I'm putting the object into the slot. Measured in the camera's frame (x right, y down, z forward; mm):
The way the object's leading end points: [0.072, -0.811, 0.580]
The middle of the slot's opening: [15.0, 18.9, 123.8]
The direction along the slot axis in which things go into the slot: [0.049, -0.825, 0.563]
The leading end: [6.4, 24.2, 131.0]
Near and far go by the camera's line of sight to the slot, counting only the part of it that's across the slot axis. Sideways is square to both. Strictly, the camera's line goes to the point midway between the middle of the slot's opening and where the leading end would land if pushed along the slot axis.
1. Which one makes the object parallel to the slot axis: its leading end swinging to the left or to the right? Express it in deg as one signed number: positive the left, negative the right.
1

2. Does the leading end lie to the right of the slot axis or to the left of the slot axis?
left

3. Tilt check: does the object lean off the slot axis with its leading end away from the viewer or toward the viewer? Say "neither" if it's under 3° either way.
neither

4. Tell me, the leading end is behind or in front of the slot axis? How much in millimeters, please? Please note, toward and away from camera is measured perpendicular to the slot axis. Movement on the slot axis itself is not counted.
8.4 mm behind
